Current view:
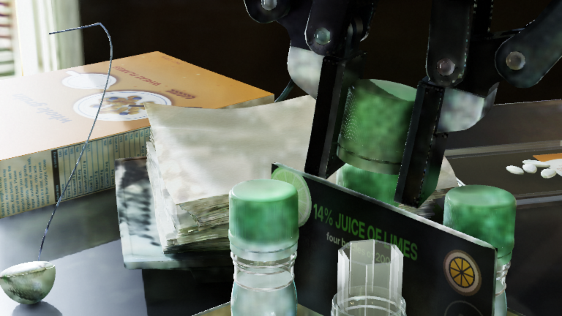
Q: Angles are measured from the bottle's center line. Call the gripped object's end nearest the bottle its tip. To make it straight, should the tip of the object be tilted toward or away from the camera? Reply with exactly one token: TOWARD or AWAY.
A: AWAY
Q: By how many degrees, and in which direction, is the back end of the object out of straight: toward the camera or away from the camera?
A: 2.0°, away from the camera
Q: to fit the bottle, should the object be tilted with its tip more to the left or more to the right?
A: right
